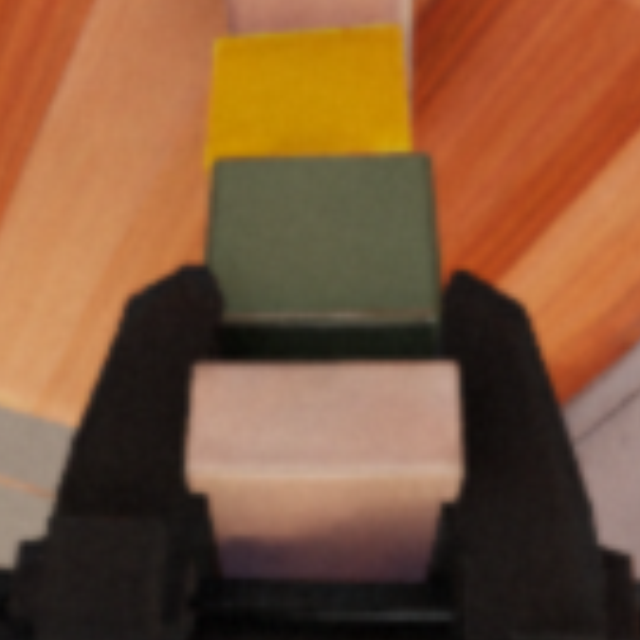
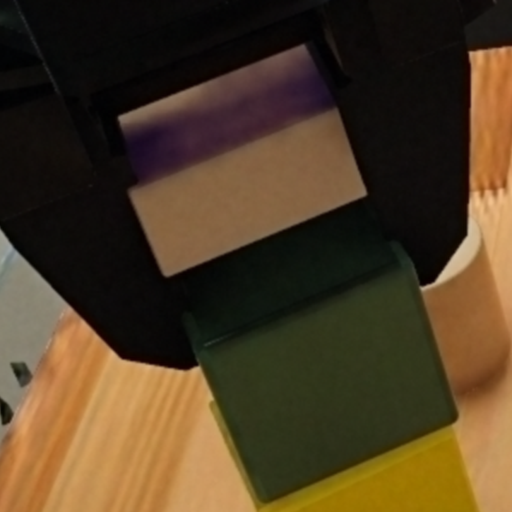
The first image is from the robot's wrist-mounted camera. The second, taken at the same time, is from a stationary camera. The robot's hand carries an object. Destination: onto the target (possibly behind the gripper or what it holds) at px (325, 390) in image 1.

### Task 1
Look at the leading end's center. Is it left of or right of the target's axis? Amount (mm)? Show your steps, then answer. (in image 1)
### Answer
Leading end at [327, 426], target at [325, 390]
Gap along the axis ≈ 8.5 mm
Pushed straight on, it lands at [328, 369]
Its miss has a component of 2.4 px right
Scale that way ≈ 7.82 px/mm
Offset = 2.4 / 7.82 = 0.3 mm
Final answer: 0.3 mm right

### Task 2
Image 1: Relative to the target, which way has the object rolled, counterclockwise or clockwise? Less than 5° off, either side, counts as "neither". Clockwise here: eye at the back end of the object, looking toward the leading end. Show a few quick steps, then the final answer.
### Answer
Across its leading end, its midline runs from [205, 425] to [449, 426]
Matched to the target, that would run from [206, 426] to [450, 424]
So it's rolled about 1° clockwise
Final answer: neither

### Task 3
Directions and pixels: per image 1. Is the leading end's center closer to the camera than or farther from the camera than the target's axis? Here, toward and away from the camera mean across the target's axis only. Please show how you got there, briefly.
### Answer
Image 1: leading end at [327, 426], target at [325, 390]
Image 2: leading end at [249, 176], target at [273, 245]
Let g be the gap along the axis, d the offset away from image 1's camera, and s the offset to the right in image 1
s ≈ 0.3 mm
In image 1 it looks 4.4 mm out along the axis: 0.82 g + 0.57 d = 4.4
In image 2 it looks 9.7 mm out along the axis: 0.82 g - 0.58 d + 0.01 s = 9.7
Solving: g = 8.6 mm, d = -4.6 mm
Final answer: Closer
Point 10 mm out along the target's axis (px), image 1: [324, 456]
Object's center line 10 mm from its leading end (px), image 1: [326, 498]
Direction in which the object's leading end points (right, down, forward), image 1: [0.06, -0.79, 0.60]
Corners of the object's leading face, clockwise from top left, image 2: [124, 163], [322, 82], [387, 191], [165, 282]
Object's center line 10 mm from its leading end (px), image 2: [225, 116]
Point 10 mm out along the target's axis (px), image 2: [250, 186]
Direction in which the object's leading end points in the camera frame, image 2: [0.28, 0.75, 0.59]
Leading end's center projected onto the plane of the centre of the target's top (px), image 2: [267, 226]
